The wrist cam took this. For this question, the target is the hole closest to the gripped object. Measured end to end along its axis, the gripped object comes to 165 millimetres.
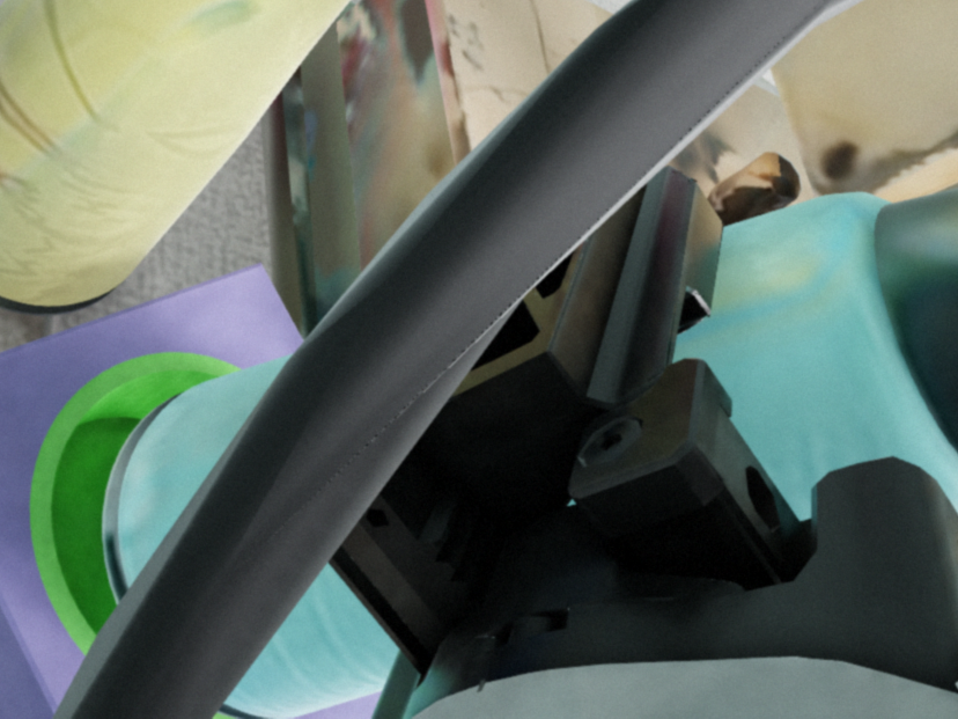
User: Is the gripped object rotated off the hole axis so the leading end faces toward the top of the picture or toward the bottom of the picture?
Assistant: Up

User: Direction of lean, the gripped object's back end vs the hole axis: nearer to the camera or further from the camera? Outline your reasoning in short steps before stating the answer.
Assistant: Leading end at x=245, y=545
50 mm back along its center line: x=404, y=499
If it were straight, that would be at x=385, y=477
The difference has a component of 8.3 px further from the camera
At about 3.86 px/mm, that's 8.3 / 3.86 = 2.2 mm
Its back end leans asin(2.2 / 50) = 3° that way, so its leading end points nearer to the camera
Answer: Further

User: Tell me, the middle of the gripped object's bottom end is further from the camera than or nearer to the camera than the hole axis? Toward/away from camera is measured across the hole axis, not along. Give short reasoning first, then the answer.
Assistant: Leading end at x=245, y=545, hole at x=210, y=528
Gap along the axis ≈ 4.1 mm
Pushed straight in, it lands at x=235, y=550
Its miss has a component of 13.6 px further from the camera
Scale that way ≈ 3.86 px/mm
Offset = 13.6 / 3.86 = 3.5 mm
Answer: Further
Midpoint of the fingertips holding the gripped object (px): x=739, y=324
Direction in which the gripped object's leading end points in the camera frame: [-0.70, 0.34, 0.63]
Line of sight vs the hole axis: 34°
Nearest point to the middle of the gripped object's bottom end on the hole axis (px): x=220, y=523
